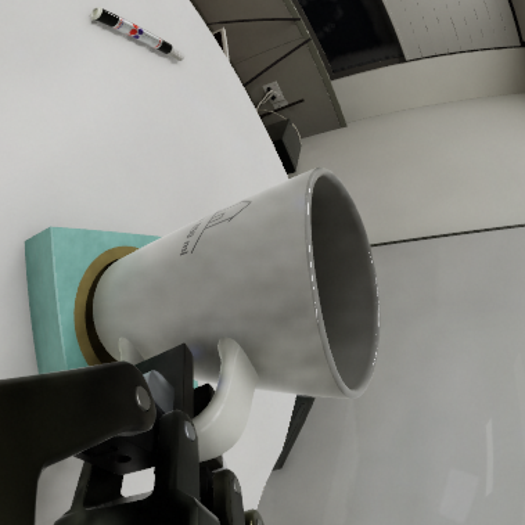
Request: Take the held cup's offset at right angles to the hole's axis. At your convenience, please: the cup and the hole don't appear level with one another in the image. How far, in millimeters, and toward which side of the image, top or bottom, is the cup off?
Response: Toward the top, 3.4 mm
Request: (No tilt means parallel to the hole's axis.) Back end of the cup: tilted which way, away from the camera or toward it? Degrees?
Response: Toward the camera, 8.2°
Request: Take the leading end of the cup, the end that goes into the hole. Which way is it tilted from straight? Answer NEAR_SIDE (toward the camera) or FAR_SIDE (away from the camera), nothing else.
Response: FAR_SIDE
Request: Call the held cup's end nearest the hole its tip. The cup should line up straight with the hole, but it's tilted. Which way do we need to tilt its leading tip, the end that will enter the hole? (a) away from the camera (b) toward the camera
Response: b
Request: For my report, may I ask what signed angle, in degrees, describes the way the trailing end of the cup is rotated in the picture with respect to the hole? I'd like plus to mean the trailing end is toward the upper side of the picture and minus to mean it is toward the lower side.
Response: +1.5°
